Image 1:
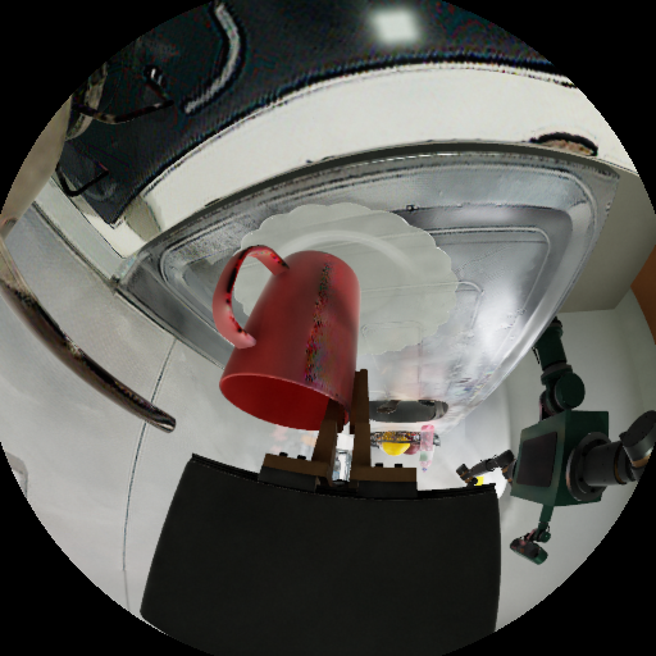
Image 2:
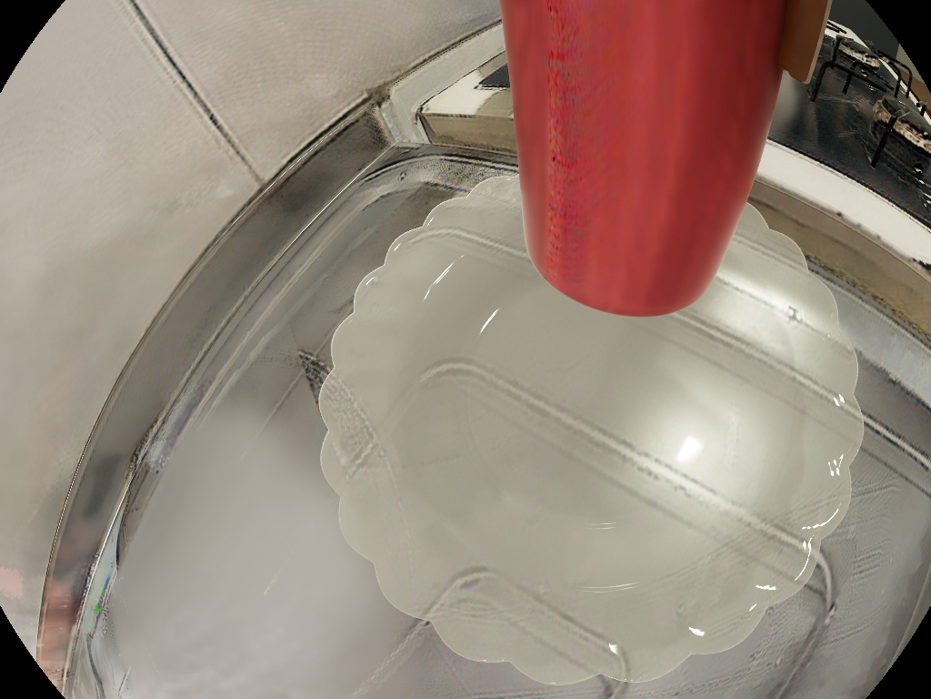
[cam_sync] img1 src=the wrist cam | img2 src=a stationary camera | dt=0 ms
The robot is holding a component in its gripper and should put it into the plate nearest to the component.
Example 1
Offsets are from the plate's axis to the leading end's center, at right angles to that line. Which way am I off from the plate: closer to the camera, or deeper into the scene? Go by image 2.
Deeper into the scene.
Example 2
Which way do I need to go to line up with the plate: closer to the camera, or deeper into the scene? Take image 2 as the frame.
Closer to the camera.
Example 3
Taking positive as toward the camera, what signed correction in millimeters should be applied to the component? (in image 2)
+40.6 mm
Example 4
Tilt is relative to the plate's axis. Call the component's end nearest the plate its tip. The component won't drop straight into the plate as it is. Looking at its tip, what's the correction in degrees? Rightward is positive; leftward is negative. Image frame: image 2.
+5.3°
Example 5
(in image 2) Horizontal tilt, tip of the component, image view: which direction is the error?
Left
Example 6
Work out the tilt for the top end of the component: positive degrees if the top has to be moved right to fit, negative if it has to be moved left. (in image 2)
-5.3°
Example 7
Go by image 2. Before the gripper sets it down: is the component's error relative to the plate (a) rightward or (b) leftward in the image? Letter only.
a
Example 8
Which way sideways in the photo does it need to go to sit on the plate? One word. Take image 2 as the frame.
left
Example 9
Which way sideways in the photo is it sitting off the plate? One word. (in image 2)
right
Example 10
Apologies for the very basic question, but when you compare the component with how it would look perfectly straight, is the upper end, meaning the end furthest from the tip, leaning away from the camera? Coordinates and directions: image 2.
Yes
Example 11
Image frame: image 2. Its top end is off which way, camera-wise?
Away from the camera.
